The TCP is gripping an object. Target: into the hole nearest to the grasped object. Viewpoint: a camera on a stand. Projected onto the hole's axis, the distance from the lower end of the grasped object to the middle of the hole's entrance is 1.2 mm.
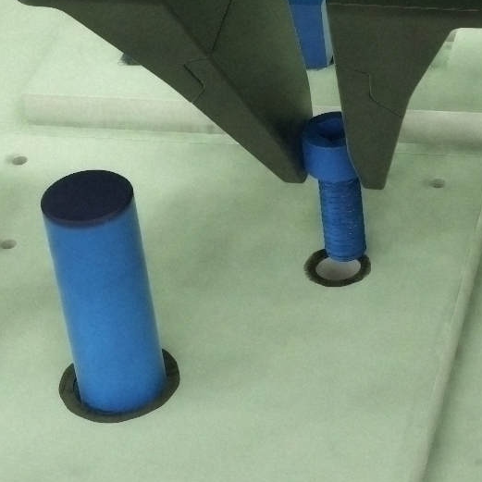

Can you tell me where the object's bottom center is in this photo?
[345, 249]

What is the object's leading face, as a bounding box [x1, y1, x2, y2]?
[325, 236, 366, 261]

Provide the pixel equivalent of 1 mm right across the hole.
5.3

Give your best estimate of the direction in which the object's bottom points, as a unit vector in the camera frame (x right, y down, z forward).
[0.12, 0.81, 0.57]

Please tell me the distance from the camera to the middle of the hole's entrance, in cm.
38.5 cm

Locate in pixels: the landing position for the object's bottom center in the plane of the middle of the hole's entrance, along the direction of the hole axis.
[346, 254]

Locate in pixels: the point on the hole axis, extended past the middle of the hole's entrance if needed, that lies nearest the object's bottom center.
[337, 261]

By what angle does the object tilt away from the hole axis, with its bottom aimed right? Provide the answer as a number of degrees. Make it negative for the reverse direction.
0

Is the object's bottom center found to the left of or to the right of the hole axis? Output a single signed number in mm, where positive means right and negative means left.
1.8

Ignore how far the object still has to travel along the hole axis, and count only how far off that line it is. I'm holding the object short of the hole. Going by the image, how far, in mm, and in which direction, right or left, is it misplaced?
1.8 mm, right

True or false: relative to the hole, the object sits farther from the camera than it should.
True

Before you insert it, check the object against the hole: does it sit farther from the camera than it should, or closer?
Farther

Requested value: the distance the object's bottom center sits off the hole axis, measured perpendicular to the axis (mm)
4.0
